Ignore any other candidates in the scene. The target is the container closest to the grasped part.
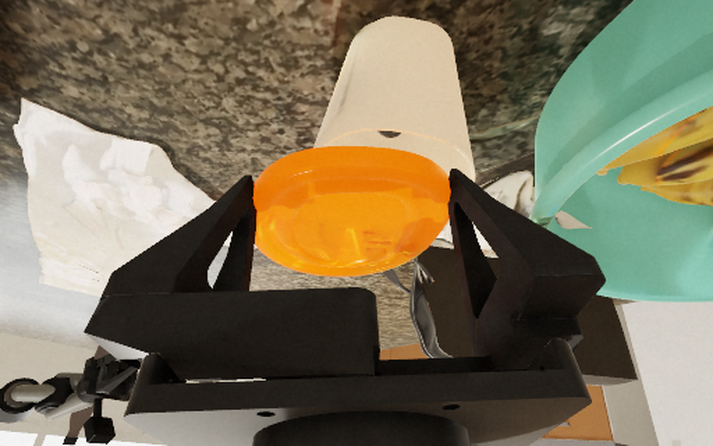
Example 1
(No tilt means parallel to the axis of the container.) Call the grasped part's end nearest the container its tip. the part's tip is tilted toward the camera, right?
yes
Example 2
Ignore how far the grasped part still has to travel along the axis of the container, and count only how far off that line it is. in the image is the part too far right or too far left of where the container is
too far left
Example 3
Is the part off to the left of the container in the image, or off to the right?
It's off to the left.
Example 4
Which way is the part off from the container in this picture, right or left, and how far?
Left, 17.9 mm
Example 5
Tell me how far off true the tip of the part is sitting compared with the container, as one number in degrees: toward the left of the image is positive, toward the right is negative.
7.2°
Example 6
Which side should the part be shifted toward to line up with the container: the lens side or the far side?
the far side
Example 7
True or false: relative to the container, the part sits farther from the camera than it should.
False
